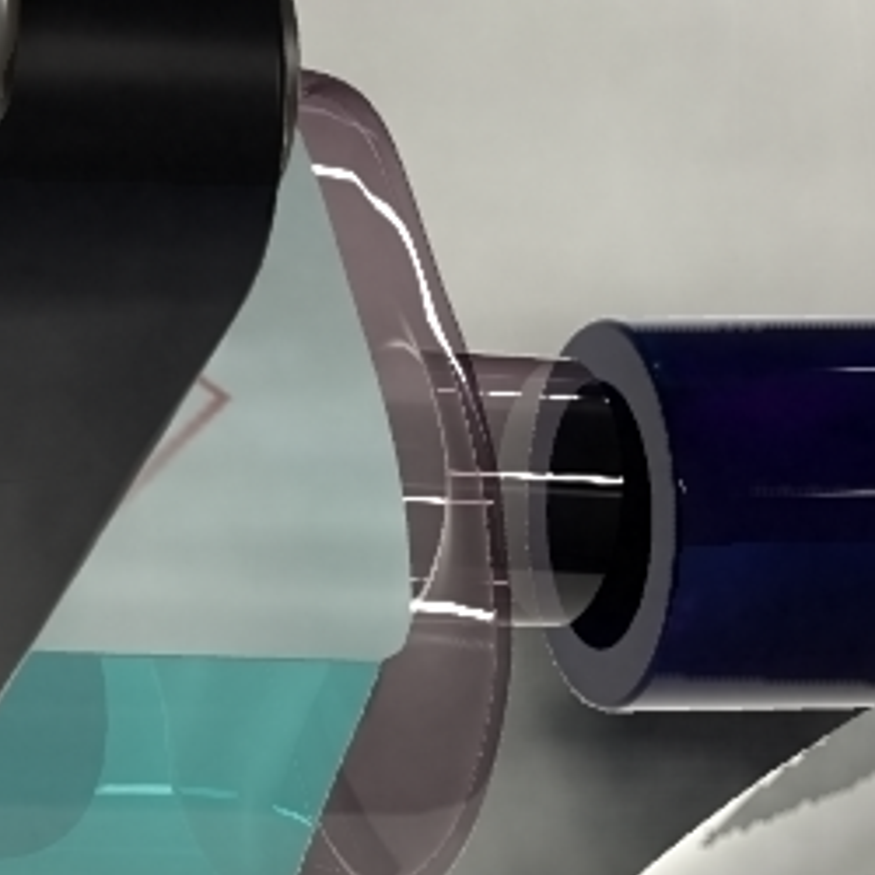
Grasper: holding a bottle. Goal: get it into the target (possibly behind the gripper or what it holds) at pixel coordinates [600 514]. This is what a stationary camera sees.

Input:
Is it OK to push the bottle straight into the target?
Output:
No. Tilt the bottle's back end 3° toward the bottom of the picture and 4° away from the viewer, pivoting on its leading end. Move the bottle 1.3 mm toward the bottom of the picture and 1.2 mm away from the viewer. Then guide it straight in.
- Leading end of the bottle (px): (556, 491)
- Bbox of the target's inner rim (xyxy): [546, 380, 657, 649]
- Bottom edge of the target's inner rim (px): (602, 650)
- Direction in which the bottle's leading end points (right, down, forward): [0.89, 0.04, 0.46]
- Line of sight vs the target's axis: 66°
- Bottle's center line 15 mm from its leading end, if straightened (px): (302, 496)
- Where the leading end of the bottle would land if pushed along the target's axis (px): (608, 490)
